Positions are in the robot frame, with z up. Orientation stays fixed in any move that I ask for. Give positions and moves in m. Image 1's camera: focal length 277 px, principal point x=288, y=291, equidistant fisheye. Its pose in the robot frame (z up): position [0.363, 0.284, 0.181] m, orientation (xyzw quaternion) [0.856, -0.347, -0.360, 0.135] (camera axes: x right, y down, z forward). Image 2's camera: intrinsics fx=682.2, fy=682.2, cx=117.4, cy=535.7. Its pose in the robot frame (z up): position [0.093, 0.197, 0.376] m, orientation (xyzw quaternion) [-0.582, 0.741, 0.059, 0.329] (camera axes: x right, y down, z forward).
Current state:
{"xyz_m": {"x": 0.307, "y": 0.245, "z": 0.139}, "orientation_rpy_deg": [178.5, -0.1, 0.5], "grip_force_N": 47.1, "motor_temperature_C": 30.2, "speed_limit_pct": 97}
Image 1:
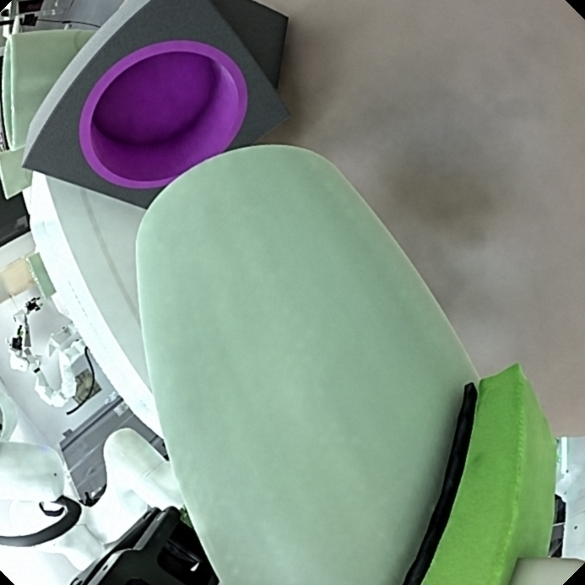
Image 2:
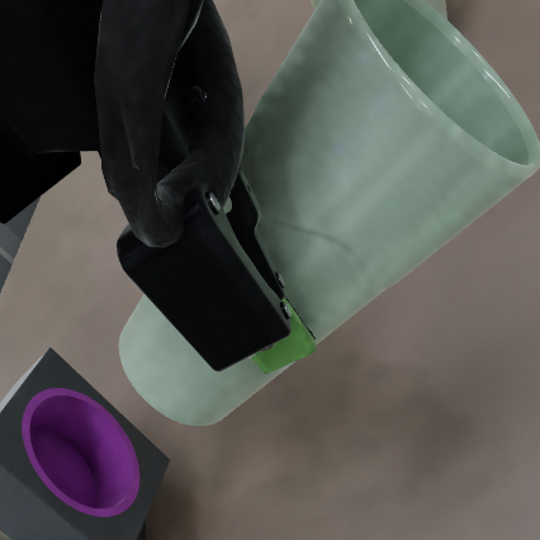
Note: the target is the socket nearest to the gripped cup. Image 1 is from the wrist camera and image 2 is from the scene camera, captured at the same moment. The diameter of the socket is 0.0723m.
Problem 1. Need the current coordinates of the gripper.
{"x": 0.307, "y": 0.245, "z": 0.139}
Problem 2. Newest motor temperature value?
30.2 C
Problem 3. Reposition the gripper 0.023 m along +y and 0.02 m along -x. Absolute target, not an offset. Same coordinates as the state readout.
{"x": 0.287, "y": 0.268, "z": 0.139}
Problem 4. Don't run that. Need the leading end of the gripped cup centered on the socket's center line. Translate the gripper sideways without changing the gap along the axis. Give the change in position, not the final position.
{"x": -0.006, "y": 0.001, "z": 0.003}
